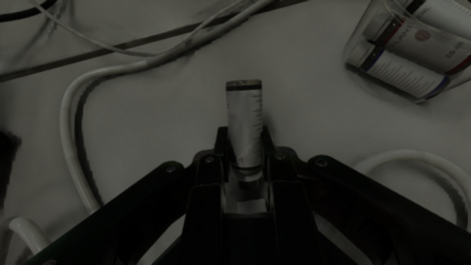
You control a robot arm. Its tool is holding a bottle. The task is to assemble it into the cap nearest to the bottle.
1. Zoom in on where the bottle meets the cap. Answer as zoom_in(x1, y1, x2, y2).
zoom_in(160, 90, 300, 230)
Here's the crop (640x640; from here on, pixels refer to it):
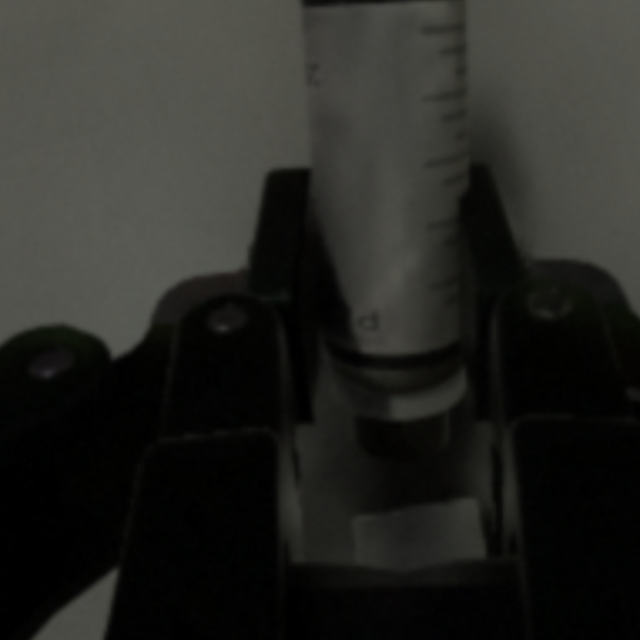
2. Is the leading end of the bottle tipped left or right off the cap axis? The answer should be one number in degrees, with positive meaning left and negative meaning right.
+7
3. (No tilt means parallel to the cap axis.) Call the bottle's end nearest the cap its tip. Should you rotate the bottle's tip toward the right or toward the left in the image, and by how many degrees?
Toward the right, 7°
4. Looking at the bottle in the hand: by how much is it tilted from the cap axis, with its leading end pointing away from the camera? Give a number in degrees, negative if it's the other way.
+34
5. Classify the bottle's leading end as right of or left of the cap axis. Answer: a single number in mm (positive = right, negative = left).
-0.2
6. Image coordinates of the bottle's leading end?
(400, 434)
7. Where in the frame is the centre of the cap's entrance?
(413, 509)
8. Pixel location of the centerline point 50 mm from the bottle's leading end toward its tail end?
(388, 140)
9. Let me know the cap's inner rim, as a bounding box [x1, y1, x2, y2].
[363, 500, 464, 517]
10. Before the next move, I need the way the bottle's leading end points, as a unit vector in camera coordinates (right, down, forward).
[0.05, 0.97, 0.25]
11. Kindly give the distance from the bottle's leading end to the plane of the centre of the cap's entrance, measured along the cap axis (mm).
12.1 mm
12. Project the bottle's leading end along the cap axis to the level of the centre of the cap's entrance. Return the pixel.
(413, 512)
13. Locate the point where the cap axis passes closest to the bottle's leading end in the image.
(401, 436)
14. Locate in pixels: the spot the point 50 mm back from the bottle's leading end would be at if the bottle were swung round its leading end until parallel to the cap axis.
(353, 161)
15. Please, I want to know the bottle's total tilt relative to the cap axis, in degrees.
35°
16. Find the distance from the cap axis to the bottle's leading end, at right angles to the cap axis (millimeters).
9.3 mm
